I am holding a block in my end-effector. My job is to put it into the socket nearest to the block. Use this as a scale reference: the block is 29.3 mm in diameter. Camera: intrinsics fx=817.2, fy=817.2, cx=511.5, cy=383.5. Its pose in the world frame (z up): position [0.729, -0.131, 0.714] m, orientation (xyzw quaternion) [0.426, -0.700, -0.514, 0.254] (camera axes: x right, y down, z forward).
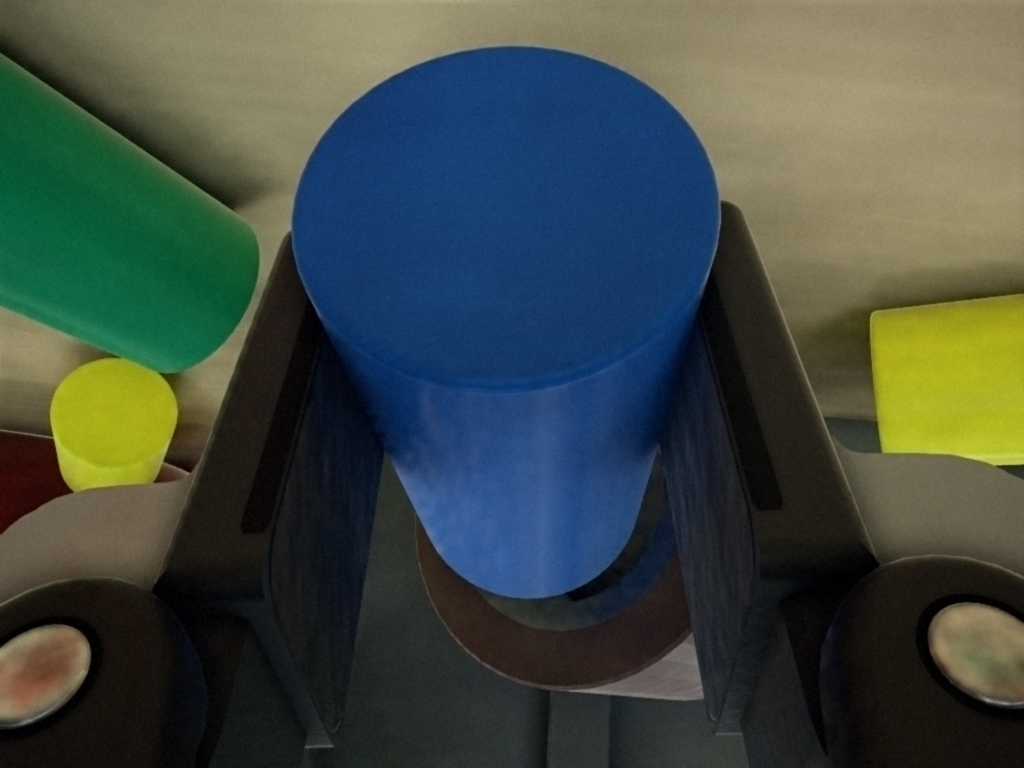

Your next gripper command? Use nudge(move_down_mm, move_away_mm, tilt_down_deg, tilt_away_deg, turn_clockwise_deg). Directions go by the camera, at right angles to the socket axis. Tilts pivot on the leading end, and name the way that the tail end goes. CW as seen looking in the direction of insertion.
nudge(-1.6, 1.7, 17, 23, 0)

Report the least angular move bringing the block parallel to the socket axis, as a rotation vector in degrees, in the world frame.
[0, -6, 27]

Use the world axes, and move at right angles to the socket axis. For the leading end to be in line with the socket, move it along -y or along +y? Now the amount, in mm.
0.9 mm +y

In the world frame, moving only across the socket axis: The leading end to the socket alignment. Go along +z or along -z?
-z

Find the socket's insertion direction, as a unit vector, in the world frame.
[-1.00, 0.00, 0.00]
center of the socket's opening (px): [562, 492]
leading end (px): [529, 489]
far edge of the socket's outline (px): [484, 455]
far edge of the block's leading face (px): [442, 432]
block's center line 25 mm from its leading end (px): [522, 411]
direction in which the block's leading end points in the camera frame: [0.05, 0.45, 0.89]
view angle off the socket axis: 31 deg
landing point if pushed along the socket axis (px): [566, 507]
